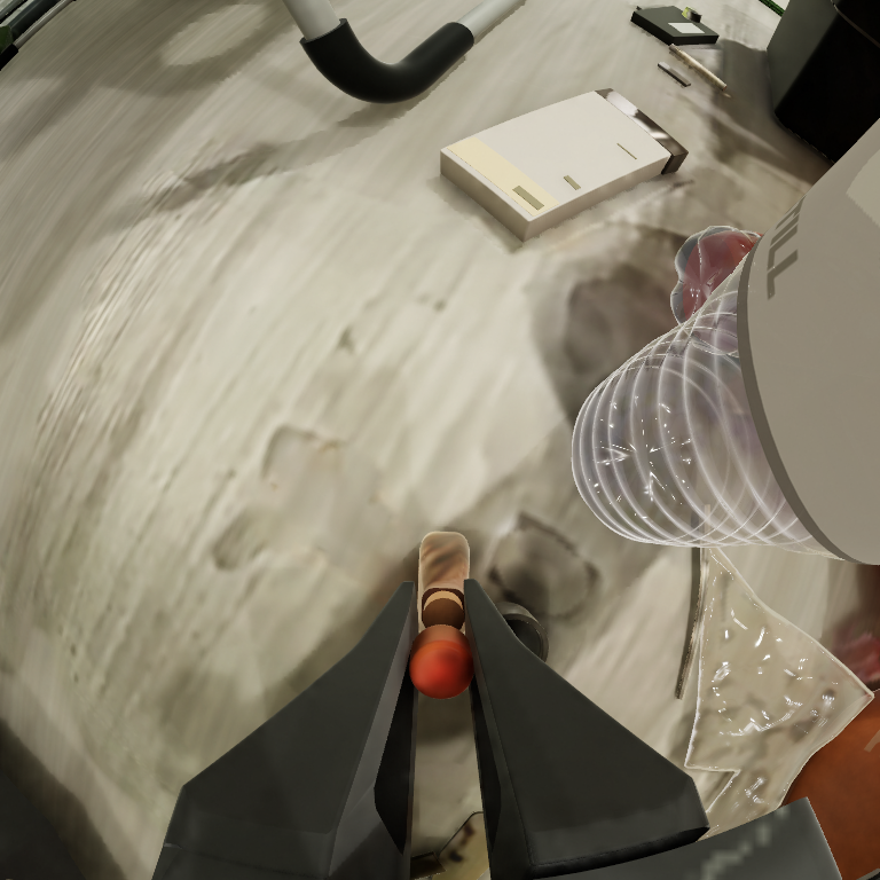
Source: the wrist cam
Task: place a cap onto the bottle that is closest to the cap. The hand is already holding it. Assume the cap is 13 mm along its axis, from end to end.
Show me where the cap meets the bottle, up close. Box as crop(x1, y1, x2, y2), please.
crop(350, 530, 510, 690)
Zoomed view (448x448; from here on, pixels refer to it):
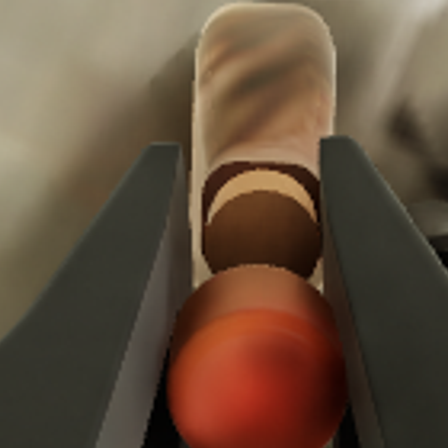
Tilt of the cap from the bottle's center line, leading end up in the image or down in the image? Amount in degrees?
0°
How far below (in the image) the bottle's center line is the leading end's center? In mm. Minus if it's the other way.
6
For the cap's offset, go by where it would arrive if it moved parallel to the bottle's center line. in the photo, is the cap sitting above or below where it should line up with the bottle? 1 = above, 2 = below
2
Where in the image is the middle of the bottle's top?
(262, 246)
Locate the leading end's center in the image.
(256, 340)
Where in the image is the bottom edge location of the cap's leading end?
(256, 416)
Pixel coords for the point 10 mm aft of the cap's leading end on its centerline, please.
(257, 382)
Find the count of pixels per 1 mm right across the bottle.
12.6
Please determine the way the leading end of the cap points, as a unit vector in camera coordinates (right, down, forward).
[0.00, 0.16, 0.99]
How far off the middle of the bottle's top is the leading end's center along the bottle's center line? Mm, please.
Unclear when looking along the axis: probably 0 to 10 mm. A side view would settle it.
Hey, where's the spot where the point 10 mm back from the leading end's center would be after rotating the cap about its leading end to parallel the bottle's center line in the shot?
(255, 383)
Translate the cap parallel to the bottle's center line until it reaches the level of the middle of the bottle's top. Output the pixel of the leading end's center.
(256, 316)
